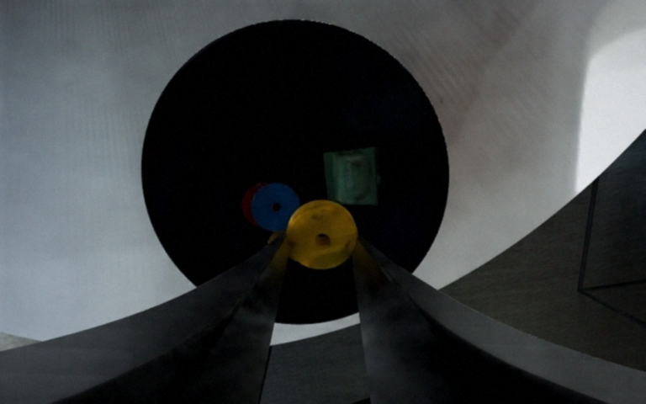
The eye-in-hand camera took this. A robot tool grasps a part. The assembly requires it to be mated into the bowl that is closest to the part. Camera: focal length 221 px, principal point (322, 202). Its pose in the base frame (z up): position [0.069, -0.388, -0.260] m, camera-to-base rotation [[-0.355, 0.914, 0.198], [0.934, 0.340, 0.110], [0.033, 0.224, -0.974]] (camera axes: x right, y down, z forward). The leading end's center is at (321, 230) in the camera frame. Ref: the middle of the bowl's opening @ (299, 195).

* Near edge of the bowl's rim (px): (311, 24)
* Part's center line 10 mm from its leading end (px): (322, 240)
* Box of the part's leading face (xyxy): [287, 199, 354, 258]
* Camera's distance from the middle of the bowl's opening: 12.5 cm
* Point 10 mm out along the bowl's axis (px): (297, 199)
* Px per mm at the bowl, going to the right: 1.8
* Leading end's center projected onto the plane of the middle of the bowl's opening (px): (321, 225)

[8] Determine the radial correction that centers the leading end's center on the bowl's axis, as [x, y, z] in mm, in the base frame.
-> [-12.2, -17.9, 0.0]

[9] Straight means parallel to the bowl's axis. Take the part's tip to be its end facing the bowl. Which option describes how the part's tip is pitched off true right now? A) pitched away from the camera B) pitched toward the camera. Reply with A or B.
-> B

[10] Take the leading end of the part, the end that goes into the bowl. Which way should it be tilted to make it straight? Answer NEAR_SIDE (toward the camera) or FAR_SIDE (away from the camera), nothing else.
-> FAR_SIDE

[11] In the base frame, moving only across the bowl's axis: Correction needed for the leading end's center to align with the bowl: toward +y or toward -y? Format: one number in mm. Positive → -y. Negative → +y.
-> 18

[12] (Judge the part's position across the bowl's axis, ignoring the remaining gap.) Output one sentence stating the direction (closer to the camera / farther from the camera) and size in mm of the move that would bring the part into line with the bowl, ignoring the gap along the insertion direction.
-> Move it 16 mm closer to the camera.

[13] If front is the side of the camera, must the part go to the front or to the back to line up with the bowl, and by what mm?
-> To the front, 16 mm.

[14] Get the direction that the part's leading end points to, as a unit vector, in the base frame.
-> [-0.13, -0.06, -0.99]

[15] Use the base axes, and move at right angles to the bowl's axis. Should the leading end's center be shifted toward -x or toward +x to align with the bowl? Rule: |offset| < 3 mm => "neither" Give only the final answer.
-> -x
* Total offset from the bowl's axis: 22 mm
